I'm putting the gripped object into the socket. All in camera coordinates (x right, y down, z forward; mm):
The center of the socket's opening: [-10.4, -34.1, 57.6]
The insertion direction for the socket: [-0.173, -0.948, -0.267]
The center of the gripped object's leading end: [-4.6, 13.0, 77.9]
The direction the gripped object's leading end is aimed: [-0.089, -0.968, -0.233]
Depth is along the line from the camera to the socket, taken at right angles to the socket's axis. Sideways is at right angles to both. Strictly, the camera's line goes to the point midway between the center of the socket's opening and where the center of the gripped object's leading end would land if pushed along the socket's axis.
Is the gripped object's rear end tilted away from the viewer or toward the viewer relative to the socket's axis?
Toward
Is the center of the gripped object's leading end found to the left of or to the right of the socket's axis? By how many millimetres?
Left, 2 mm
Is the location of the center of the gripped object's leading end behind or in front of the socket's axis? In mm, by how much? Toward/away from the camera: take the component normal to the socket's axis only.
Behind, 7 mm
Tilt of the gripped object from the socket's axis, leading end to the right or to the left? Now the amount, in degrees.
Right, 5 degrees
